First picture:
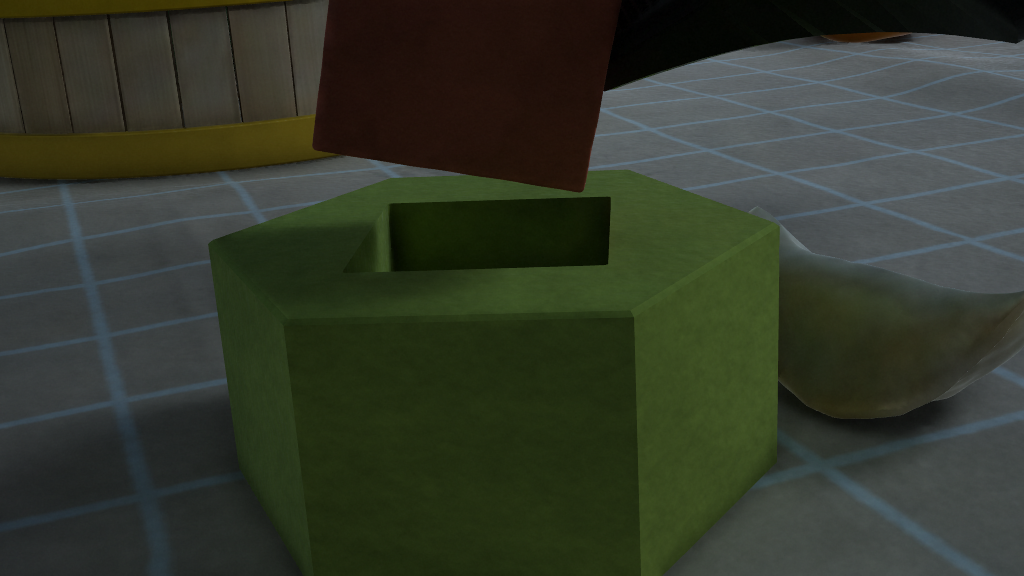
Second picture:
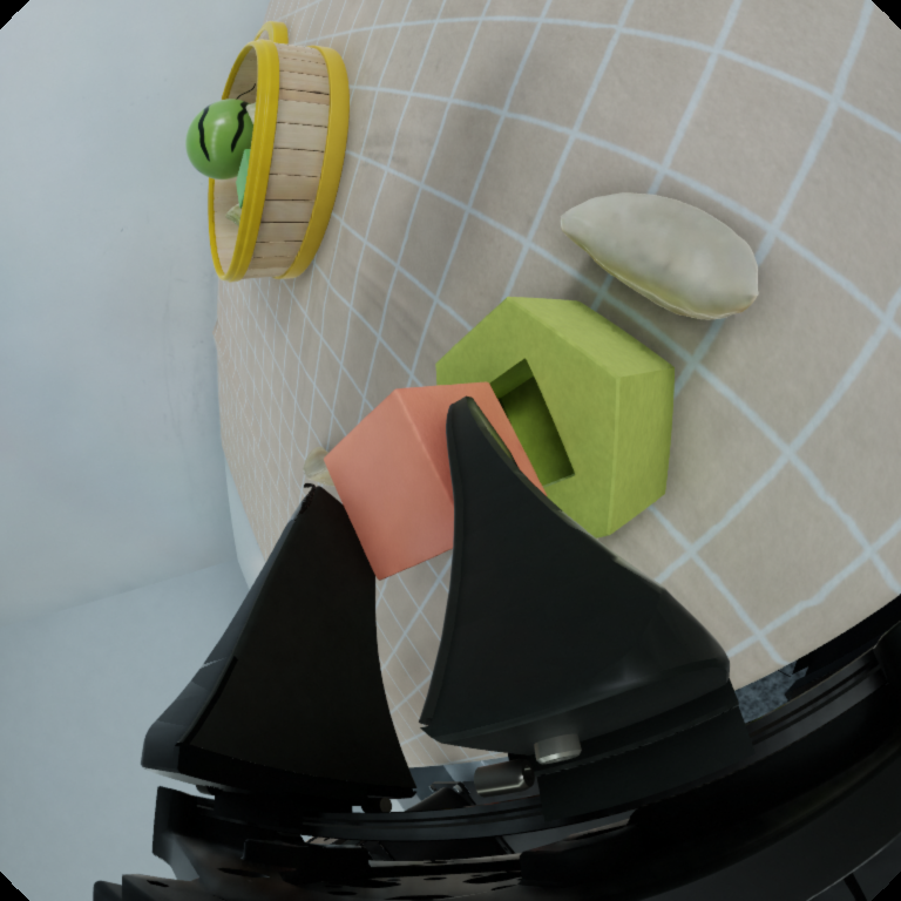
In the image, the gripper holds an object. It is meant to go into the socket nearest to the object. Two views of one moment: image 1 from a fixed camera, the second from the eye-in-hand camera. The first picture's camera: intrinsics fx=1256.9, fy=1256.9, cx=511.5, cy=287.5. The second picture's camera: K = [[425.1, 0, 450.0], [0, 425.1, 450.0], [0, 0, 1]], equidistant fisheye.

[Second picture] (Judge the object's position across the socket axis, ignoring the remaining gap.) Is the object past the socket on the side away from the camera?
Yes
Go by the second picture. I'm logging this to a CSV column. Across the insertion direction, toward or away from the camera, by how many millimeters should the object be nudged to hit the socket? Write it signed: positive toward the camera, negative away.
2.7
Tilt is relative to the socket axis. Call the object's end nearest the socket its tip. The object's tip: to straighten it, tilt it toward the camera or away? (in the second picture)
Toward, by 13°.
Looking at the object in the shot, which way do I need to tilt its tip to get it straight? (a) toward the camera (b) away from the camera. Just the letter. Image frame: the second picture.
a
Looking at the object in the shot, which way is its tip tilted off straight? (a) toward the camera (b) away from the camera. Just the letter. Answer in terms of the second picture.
b
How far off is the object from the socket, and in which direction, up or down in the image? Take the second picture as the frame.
4.8 mm down
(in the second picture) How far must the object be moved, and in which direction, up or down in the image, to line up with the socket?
4.8 mm up
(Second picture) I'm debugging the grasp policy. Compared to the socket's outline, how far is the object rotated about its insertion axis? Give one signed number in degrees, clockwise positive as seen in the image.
-5°
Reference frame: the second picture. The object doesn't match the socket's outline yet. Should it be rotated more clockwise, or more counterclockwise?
It should be rotated more clockwise.
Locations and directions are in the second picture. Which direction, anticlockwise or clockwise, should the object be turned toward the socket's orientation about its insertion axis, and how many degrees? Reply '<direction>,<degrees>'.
clockwise,5
